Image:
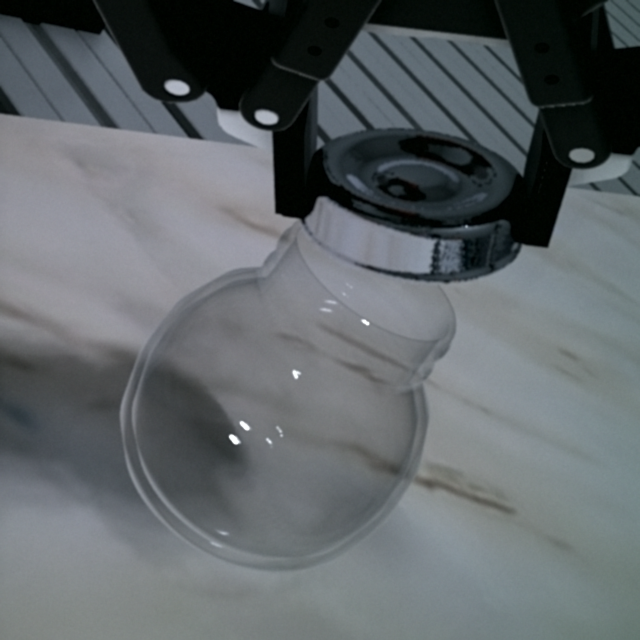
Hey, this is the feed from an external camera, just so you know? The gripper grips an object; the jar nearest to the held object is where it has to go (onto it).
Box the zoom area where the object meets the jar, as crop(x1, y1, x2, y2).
crop(210, 40, 580, 410)
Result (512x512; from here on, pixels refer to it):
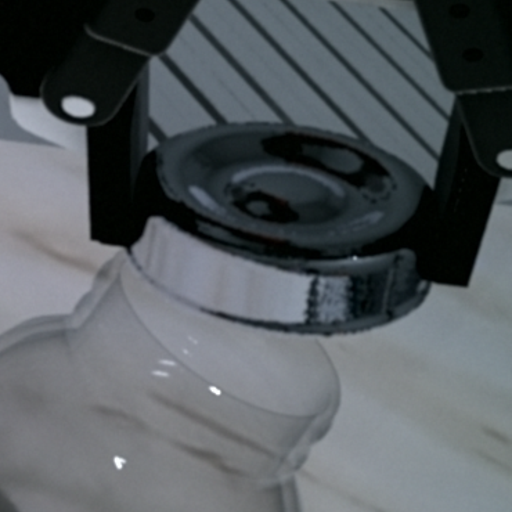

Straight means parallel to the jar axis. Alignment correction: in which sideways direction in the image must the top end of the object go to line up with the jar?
Right

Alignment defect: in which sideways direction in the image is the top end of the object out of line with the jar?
Left

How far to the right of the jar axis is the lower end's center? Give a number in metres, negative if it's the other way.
0.000

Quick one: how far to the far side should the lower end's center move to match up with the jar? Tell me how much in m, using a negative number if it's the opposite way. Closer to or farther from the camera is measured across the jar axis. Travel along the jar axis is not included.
0.000

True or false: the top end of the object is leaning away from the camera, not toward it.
False

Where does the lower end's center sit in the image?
(277, 258)

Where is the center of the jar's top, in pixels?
(229, 328)

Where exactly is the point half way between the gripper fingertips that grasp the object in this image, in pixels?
(282, 229)

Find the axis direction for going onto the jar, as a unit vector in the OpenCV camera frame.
[-0.51, 0.73, 0.46]

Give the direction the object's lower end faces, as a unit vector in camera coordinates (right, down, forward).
[-0.09, 0.84, 0.54]

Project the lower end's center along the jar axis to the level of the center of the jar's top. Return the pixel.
(228, 327)
